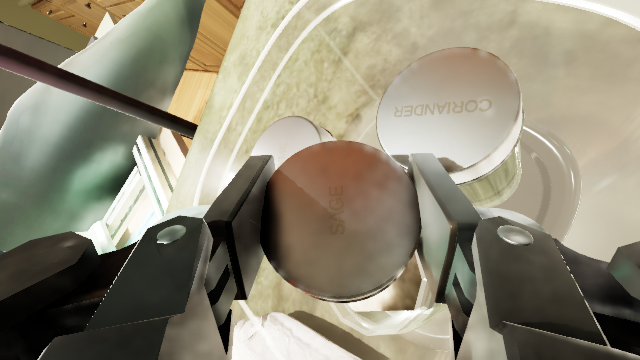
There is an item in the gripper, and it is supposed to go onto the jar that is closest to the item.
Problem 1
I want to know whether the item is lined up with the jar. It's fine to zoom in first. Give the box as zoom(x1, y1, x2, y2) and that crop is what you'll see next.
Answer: zoom(210, 10, 560, 360)
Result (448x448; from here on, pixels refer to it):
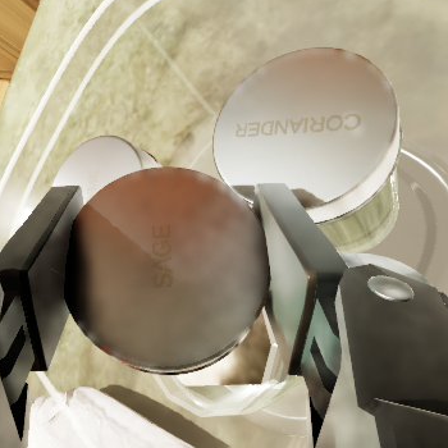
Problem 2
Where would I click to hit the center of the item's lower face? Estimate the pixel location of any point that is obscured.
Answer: [166, 274]
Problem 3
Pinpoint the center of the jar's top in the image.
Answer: [202, 337]
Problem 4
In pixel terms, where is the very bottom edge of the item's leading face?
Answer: [160, 375]
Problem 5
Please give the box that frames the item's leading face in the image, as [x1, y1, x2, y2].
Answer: [75, 191, 263, 374]
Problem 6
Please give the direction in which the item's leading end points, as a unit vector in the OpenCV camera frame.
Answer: [0.13, 0.40, 0.91]
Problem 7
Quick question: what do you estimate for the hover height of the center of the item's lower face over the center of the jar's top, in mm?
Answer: 15.5 mm
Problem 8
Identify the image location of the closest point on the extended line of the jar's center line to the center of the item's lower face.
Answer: [172, 339]
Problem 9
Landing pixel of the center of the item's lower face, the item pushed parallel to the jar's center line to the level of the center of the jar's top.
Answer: [195, 279]
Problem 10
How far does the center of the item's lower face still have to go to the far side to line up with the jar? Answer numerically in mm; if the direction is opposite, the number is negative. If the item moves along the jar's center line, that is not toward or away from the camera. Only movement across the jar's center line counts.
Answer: -2.5
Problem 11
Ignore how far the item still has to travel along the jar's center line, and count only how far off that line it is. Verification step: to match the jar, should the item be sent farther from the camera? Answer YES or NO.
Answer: NO
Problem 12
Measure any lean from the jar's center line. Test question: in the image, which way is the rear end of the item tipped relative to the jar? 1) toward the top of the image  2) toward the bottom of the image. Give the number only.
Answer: 1
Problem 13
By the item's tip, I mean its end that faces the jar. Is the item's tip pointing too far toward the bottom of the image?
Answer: Yes
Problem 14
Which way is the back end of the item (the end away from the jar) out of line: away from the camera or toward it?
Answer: Toward it
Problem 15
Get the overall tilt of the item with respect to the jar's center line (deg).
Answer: 28°
